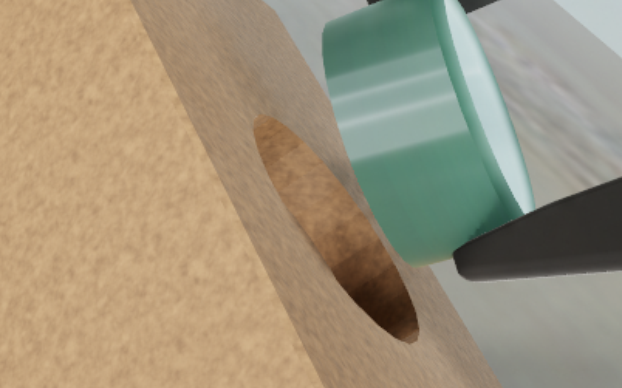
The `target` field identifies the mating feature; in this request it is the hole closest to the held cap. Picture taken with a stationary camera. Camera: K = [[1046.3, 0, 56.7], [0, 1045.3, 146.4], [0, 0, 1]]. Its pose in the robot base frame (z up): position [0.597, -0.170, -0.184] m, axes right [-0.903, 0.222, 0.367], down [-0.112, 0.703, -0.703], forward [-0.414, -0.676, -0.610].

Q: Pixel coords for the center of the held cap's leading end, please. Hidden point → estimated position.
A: (377, 141)
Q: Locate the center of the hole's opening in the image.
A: (337, 224)
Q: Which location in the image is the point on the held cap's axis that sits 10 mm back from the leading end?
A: (471, 110)
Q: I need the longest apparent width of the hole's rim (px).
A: 276
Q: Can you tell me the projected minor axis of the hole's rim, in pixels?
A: 62
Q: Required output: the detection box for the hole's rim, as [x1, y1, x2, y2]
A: [252, 113, 419, 344]
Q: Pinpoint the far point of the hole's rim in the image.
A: (358, 207)
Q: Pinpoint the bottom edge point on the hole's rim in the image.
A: (418, 339)
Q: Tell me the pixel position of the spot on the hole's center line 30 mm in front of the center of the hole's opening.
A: (588, 62)
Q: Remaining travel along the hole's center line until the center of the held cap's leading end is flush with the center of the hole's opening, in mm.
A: 9 mm
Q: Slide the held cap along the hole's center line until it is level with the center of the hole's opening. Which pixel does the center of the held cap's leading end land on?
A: (308, 187)
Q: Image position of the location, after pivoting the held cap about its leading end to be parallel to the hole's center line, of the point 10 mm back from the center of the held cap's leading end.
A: (459, 87)
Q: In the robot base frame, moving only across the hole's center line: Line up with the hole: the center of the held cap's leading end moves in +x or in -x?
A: -x
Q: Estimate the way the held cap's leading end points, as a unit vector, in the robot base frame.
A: [0.51, -0.28, -0.81]
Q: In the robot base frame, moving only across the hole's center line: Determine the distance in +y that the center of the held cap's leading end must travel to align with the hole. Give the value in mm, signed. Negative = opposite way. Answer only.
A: 3
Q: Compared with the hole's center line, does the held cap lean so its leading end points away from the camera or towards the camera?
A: Away
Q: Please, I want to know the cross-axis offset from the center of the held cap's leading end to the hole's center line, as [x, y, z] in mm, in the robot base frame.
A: [-3.4, 3.4, -1.8]
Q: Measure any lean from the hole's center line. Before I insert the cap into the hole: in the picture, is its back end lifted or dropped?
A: Dropped
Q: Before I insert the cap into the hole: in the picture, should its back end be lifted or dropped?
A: Lifted
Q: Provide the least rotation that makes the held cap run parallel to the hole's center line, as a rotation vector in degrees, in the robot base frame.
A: [13, 6, 6]
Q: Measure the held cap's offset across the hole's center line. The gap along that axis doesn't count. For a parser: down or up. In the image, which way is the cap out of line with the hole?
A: up
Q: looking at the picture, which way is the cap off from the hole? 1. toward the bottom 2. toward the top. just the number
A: 2
